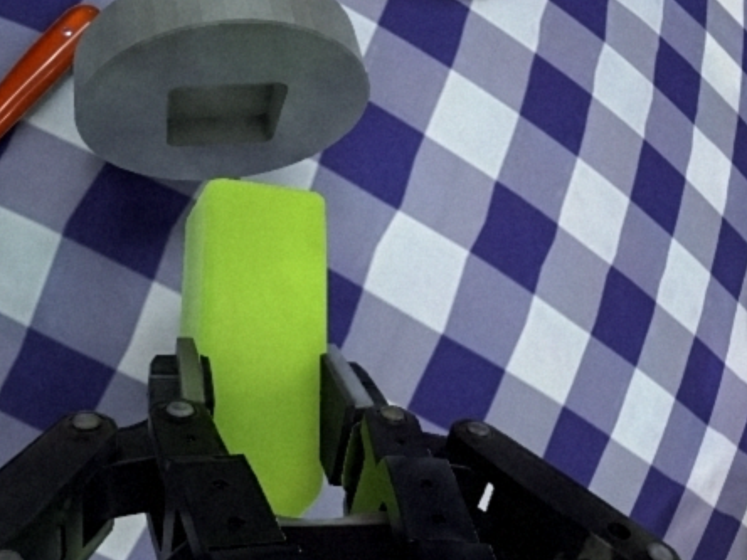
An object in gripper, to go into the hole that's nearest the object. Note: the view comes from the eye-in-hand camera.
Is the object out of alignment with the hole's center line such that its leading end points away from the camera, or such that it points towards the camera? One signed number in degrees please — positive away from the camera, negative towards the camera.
0

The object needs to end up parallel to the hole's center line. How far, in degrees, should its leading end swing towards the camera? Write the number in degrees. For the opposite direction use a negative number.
0

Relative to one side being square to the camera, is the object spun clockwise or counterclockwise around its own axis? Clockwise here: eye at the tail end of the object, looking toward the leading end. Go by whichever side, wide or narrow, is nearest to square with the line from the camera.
Clockwise

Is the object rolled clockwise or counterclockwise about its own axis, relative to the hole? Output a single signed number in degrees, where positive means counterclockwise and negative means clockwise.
-9

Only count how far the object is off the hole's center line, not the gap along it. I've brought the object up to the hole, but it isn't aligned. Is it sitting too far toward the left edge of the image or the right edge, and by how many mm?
The right edge, 4.4 mm

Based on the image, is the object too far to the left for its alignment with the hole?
No

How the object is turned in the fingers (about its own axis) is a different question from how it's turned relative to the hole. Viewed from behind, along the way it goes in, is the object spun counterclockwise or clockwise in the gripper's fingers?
clockwise
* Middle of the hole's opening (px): (224, 116)
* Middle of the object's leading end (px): (252, 203)
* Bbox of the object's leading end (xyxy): [186, 173, 326, 229]
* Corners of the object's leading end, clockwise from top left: (210, 173), (326, 190), (286, 229), (186, 216)
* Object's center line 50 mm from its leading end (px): (247, 378)
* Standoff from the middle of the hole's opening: 29.8 mm
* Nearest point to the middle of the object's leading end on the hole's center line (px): (236, 204)
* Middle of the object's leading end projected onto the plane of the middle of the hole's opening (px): (238, 115)
